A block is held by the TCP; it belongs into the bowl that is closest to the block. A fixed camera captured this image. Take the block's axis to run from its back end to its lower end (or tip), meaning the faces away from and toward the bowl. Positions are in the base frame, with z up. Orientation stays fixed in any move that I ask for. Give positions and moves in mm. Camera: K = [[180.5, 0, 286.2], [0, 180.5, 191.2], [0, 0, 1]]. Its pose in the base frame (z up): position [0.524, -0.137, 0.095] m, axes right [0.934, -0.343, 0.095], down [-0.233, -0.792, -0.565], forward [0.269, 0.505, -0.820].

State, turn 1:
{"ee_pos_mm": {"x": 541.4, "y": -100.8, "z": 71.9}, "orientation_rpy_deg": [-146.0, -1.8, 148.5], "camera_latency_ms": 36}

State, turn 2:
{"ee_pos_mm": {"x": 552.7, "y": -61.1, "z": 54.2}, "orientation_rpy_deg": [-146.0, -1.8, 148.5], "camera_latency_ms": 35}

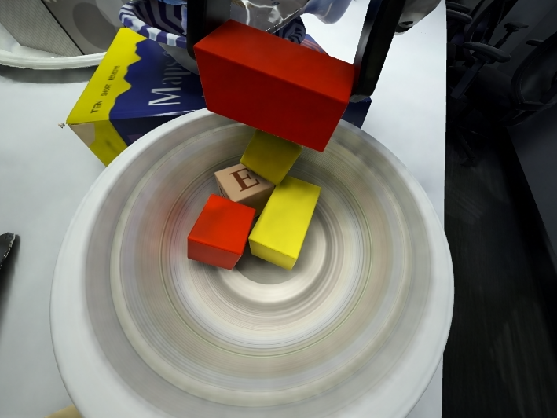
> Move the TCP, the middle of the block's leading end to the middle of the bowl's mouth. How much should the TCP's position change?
{"x": -12.5, "y": -37.9, "z": -14.6}

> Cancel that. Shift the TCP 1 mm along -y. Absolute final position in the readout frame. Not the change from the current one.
{"x": 552.7, "y": -62.1, "z": 54.2}

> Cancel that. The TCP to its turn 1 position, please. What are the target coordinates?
{"x": 541.4, "y": -100.8, "z": 71.9}
